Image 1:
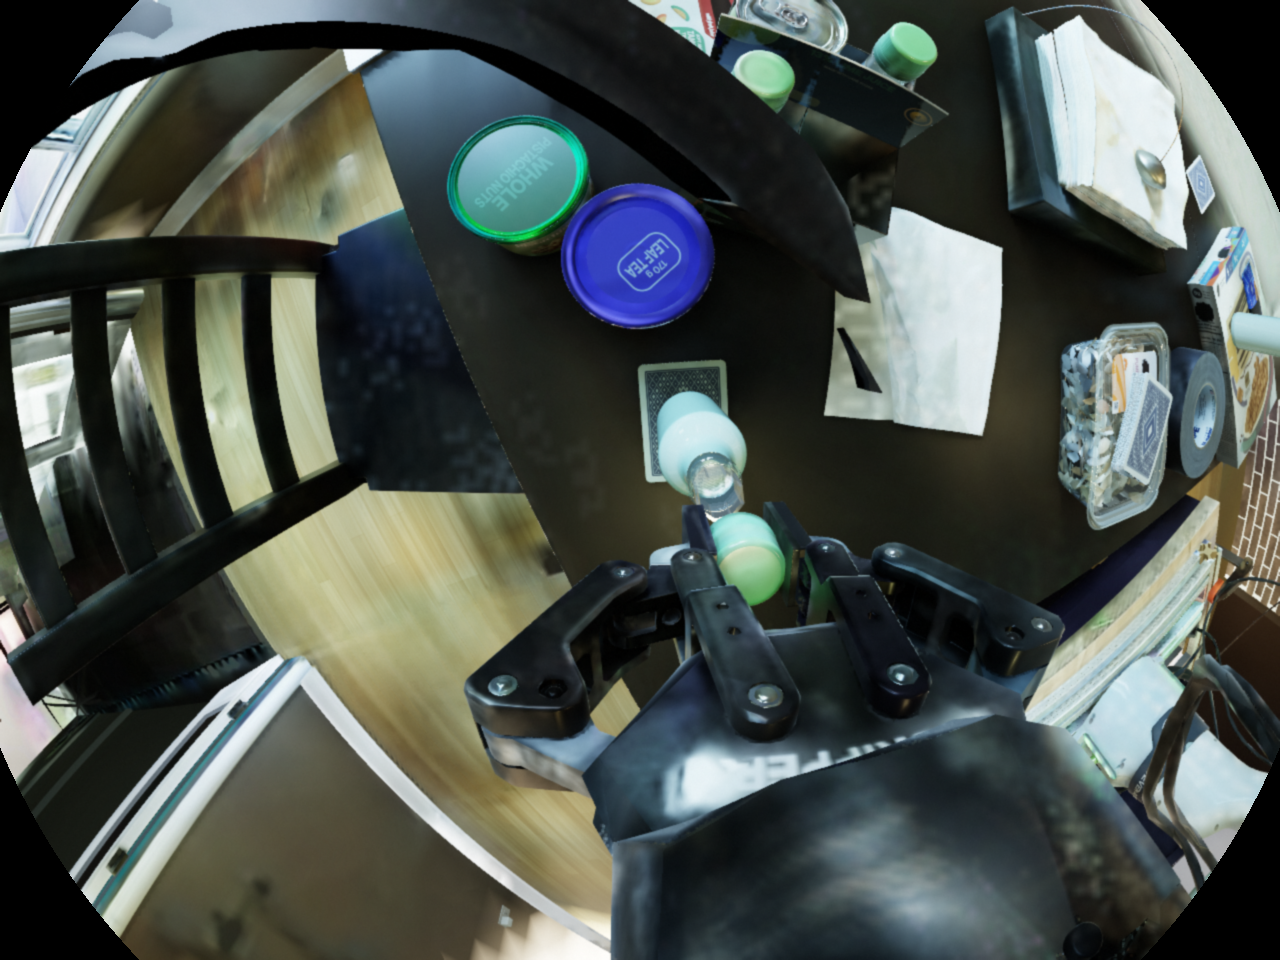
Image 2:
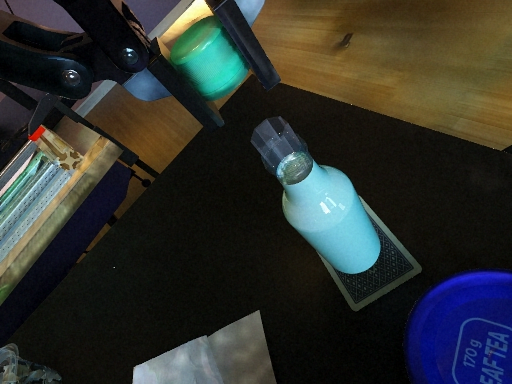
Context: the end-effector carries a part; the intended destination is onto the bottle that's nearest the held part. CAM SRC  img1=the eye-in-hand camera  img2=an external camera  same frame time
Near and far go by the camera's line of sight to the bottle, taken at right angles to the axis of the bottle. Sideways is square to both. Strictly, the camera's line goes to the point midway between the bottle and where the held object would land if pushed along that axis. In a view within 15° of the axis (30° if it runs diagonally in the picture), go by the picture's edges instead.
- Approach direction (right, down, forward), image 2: [0.49, 0.49, 0.72]
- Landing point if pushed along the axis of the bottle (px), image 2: (261, 128)
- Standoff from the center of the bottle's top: 32.5 mm
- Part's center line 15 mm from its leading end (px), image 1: (745, 567)
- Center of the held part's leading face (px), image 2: (224, 78)
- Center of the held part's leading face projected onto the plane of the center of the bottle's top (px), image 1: (724, 511)
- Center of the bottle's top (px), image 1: (720, 498)
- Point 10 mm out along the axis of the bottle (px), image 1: (723, 507)
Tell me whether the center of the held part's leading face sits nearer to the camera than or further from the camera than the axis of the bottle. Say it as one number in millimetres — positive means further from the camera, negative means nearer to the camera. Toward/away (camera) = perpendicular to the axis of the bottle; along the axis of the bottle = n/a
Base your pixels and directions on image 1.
6.2
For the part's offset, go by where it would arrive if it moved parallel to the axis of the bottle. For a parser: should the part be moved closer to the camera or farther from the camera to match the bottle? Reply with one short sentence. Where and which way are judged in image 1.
It should be moved closer to the camera.
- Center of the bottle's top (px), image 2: (268, 132)
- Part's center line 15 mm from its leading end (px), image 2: (202, 48)
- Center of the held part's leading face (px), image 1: (738, 546)
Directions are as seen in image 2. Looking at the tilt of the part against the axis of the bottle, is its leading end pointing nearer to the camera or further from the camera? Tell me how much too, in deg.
1° nearer
